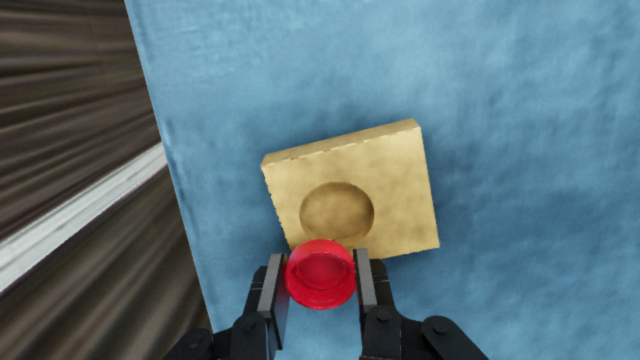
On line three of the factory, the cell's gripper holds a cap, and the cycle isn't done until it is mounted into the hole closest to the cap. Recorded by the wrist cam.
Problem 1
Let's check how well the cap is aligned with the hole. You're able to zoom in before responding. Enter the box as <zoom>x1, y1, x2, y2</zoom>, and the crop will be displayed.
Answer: <zoom>190, 130, 420, 360</zoom>
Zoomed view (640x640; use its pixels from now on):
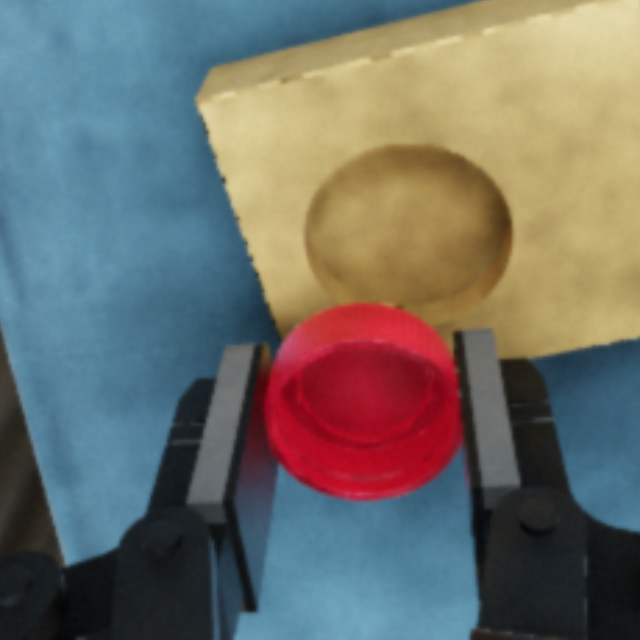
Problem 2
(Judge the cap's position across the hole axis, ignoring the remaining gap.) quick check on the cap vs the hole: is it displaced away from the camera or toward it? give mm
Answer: away from the camera, 23.2 mm
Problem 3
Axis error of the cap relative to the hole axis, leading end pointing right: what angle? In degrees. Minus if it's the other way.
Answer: -1
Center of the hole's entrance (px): (408, 239)
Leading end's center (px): (364, 377)
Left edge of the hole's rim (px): (303, 238)
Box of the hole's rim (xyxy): [304, 143, 513, 327]
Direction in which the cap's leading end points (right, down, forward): [0.01, -0.40, 0.91]
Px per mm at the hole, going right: 5.9
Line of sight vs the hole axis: 29°
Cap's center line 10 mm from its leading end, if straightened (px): (362, 414)
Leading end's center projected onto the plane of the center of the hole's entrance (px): (365, 352)
